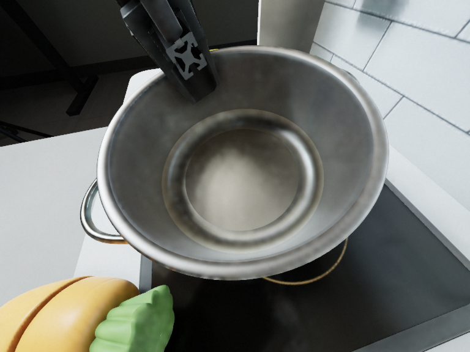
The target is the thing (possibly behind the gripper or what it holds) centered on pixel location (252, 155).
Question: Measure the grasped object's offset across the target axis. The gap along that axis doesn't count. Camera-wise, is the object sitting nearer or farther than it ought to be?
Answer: nearer

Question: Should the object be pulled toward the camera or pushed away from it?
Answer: pushed

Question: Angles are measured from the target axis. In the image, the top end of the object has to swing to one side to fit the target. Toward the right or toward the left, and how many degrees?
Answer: Toward the right, 3°

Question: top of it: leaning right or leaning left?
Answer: left

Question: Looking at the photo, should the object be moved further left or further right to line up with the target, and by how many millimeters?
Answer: Further right, 11 mm

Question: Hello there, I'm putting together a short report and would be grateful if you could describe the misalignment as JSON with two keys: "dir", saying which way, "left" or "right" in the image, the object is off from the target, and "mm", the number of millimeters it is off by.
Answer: {"dir": "left", "mm": 11}

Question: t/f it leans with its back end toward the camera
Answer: true

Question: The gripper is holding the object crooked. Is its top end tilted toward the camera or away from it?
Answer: toward

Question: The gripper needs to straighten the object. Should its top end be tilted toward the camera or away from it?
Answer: away
